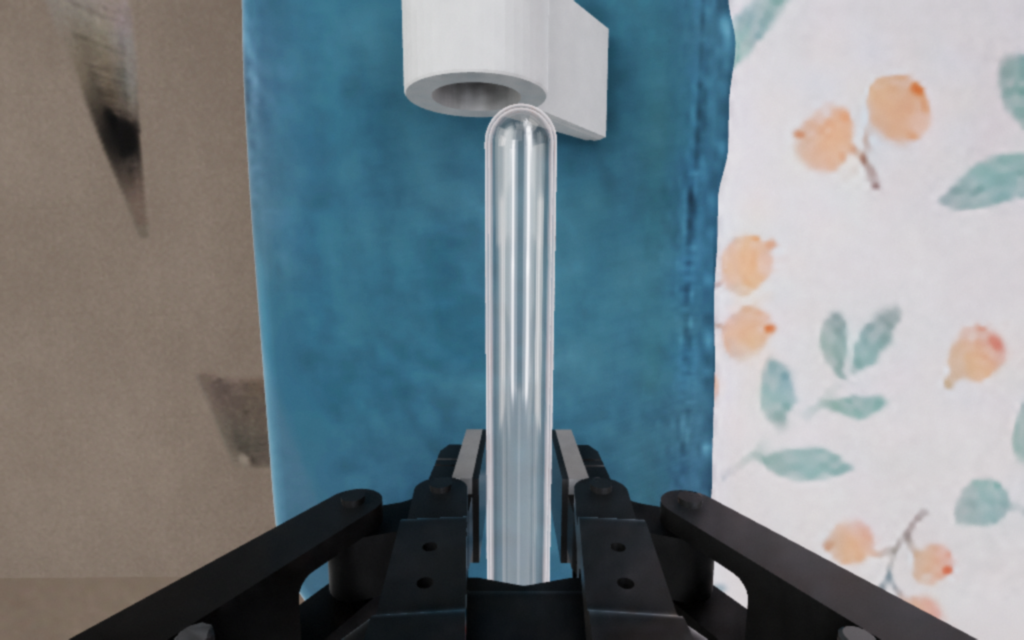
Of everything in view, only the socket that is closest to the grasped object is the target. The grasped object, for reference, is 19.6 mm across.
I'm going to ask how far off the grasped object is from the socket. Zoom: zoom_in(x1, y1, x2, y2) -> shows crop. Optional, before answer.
zoom_in(320, 40, 710, 430)
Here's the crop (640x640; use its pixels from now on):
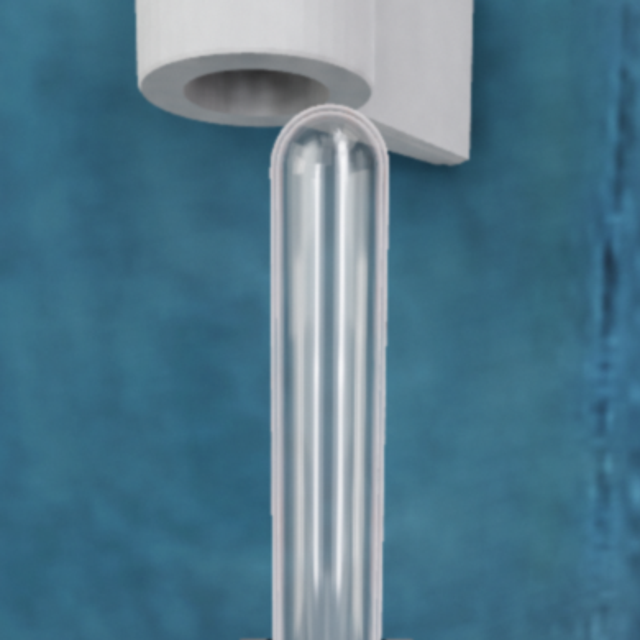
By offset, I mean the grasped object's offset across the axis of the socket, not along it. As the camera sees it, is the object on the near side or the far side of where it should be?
the near side
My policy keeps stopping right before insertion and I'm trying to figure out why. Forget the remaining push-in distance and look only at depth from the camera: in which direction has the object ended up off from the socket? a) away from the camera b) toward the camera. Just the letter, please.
b
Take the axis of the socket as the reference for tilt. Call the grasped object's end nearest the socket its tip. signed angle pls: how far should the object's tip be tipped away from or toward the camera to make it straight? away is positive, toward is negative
+2°
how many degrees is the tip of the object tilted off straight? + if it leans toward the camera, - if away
+2°
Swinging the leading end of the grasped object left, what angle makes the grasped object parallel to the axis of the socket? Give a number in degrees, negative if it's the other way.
0
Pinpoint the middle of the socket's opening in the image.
(257, 94)
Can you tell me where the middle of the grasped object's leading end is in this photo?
(329, 106)
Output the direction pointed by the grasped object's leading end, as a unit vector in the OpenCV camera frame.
[0.00, -0.99, -0.16]
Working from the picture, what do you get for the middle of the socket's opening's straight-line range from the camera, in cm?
14.8 cm
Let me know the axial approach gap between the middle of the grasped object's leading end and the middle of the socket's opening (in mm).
2
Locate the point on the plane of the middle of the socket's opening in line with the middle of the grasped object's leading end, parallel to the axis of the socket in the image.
(330, 91)
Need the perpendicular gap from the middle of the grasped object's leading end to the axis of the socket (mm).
12
